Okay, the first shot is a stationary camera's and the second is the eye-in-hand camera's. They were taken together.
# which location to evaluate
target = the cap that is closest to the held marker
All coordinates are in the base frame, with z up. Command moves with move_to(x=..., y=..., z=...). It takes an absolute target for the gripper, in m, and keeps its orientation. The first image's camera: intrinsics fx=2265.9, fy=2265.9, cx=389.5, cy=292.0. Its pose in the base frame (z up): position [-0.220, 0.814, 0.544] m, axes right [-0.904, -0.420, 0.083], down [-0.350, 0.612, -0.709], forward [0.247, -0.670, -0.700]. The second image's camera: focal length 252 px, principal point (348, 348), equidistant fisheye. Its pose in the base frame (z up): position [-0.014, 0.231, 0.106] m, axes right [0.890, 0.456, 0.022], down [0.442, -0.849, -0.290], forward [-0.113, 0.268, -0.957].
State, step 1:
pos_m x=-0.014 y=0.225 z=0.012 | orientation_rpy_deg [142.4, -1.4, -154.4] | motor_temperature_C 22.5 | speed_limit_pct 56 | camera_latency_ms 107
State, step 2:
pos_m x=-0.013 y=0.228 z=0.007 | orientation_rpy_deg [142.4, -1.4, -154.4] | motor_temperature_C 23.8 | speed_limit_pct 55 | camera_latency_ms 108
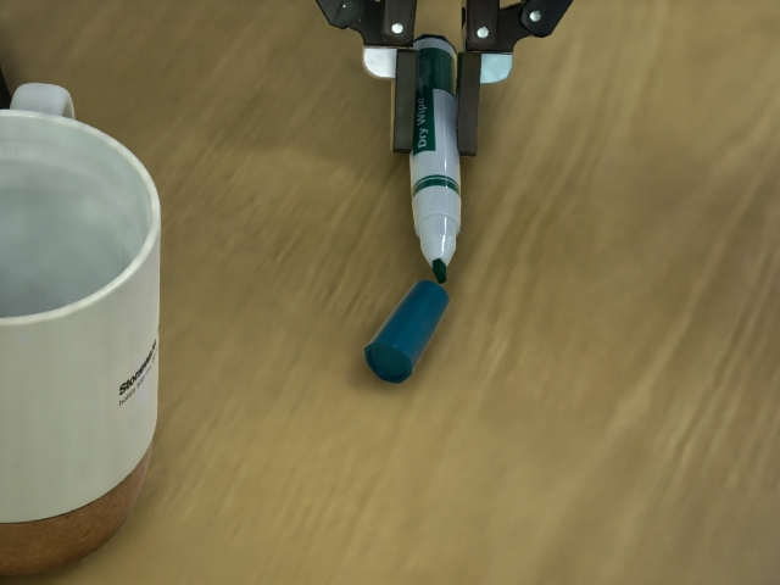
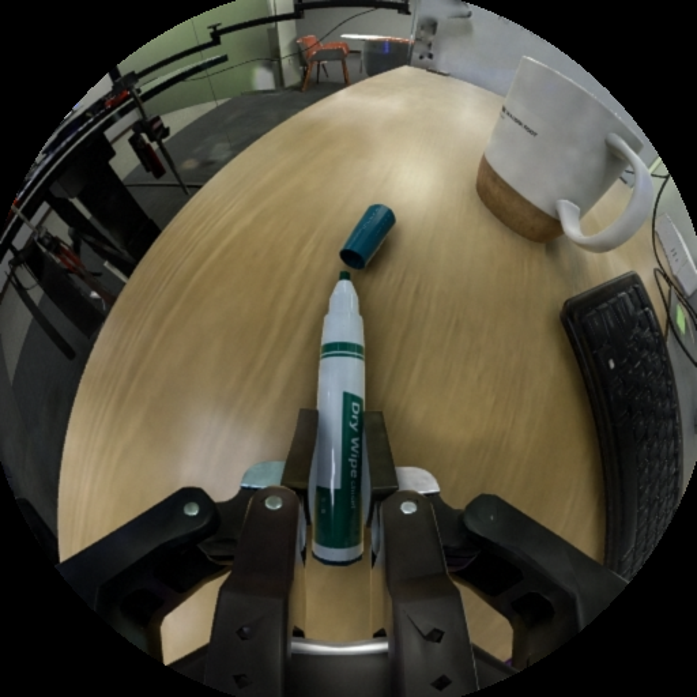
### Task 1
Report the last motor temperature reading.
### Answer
23.8 C
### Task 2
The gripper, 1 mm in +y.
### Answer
move_to(x=-0.013, y=0.229, z=0.007)
